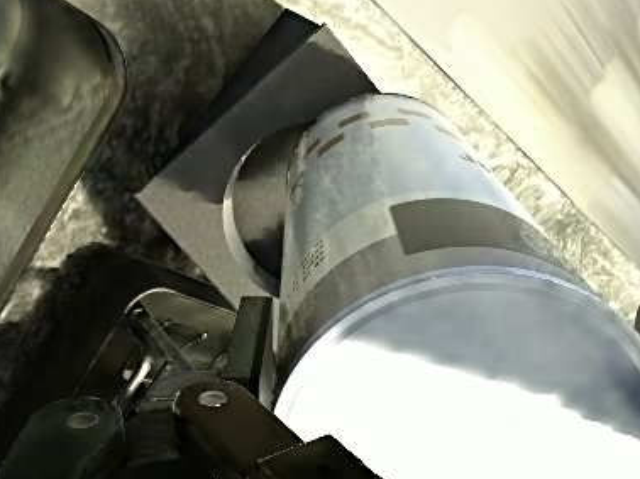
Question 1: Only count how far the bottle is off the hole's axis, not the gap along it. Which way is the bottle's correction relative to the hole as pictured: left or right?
Left
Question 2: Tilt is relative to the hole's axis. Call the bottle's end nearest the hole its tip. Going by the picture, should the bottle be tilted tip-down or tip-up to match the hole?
tip-down
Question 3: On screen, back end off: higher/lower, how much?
Lower, 8.3°
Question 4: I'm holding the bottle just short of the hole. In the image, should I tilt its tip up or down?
Down
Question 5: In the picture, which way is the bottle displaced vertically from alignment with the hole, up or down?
Up
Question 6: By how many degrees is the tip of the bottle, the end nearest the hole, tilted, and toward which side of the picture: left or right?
3.4° to the left
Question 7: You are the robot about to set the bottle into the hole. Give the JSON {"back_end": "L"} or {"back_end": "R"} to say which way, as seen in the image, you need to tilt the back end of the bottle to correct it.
{"back_end": "L"}
